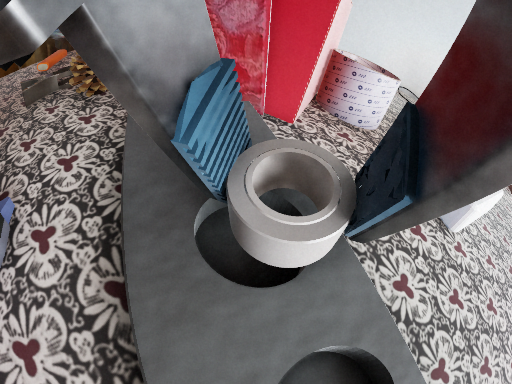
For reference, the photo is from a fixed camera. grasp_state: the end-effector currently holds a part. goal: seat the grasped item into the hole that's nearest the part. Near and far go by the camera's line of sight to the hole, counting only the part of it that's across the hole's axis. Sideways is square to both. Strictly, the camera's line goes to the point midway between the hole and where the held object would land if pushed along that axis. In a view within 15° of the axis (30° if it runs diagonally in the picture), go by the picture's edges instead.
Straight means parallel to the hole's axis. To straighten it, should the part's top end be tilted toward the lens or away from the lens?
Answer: Away from the lens, 11 degrees.
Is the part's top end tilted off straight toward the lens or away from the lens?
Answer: Toward the lens, 11 degrees.
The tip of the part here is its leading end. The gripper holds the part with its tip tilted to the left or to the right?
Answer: The tip is tilted to the right.
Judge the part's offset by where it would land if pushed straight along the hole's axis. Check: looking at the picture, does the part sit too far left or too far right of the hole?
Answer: Too far right
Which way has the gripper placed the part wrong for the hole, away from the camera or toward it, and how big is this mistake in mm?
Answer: Away from the camera, 7 mm.
